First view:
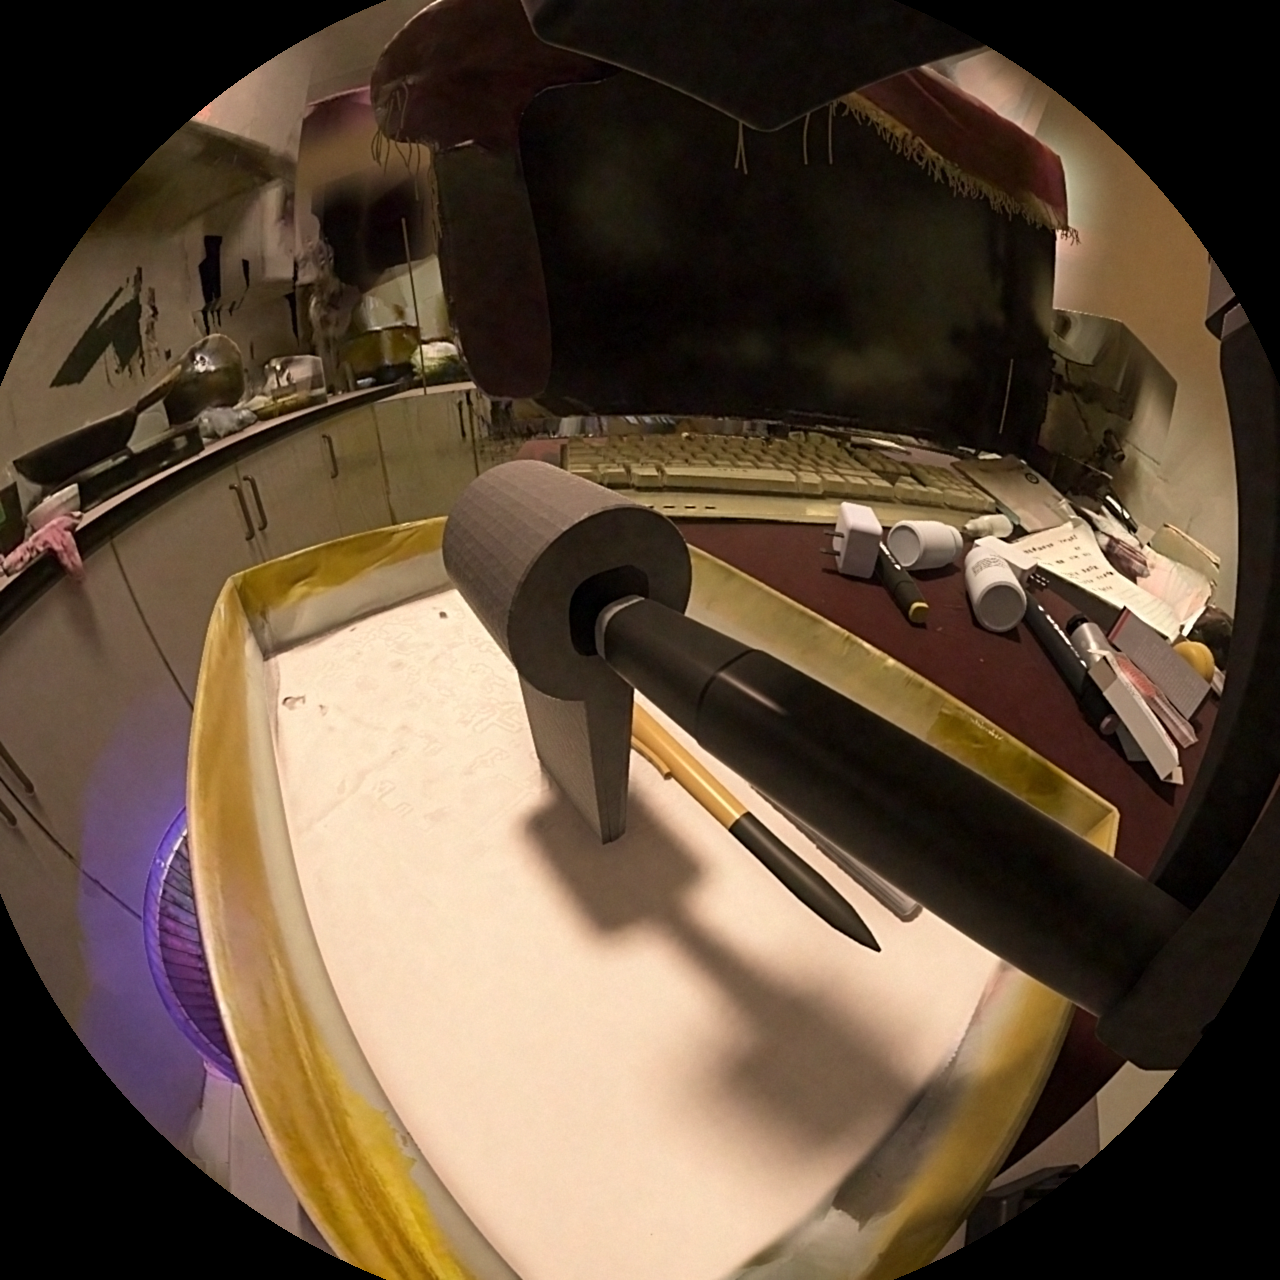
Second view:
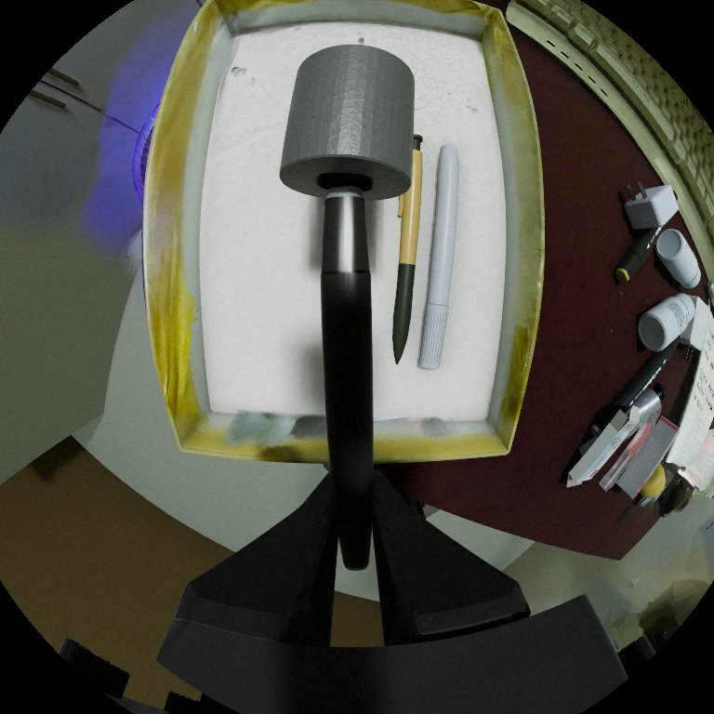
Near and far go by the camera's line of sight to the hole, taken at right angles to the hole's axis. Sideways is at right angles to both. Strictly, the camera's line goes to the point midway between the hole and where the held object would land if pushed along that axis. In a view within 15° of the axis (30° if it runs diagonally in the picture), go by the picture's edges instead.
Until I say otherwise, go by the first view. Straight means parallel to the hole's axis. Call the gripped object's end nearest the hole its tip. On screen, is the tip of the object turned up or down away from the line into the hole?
down

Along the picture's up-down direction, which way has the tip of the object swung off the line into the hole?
Downward

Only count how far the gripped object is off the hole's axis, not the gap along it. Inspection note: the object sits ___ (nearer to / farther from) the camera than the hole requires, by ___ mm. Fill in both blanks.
Farther from, 1.3 mm

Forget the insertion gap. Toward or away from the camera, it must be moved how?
Toward the camera

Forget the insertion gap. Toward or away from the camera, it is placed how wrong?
Too far away from the camera

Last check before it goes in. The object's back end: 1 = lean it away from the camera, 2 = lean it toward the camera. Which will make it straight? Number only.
2

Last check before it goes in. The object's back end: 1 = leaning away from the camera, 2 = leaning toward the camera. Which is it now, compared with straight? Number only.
1

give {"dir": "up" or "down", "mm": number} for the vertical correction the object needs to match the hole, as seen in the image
{"dir": "up", "mm": 1.0}
